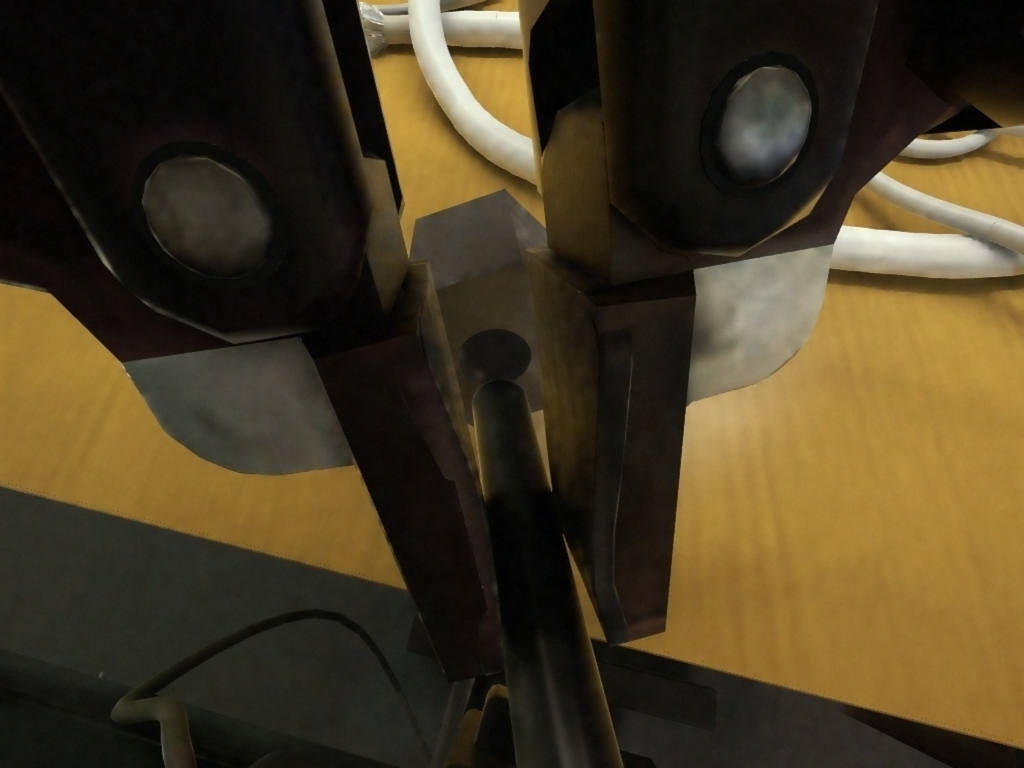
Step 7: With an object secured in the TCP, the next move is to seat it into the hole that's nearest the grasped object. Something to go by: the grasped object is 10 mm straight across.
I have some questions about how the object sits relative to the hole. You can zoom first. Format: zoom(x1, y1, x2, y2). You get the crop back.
zoom(320, 240, 640, 560)
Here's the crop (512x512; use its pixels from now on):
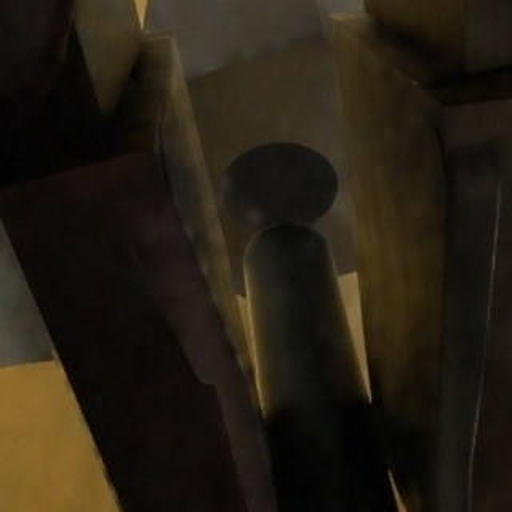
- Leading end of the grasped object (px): (284,242)
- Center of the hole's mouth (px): (279,190)
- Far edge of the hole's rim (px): (284,232)
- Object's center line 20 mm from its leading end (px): (312,391)
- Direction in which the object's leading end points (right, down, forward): [-0.16, -0.68, 0.71]
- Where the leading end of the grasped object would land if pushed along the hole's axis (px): (279,194)
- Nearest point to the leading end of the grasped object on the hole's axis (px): (285,238)
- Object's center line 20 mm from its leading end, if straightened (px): (300,392)

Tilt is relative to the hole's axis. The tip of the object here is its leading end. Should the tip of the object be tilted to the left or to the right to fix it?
The tip should be tilted to the right.

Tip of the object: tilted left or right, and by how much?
Left by 3°

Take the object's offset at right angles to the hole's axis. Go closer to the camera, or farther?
Closer.

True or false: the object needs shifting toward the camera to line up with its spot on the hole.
True
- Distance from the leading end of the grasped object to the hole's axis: 0.7 mm
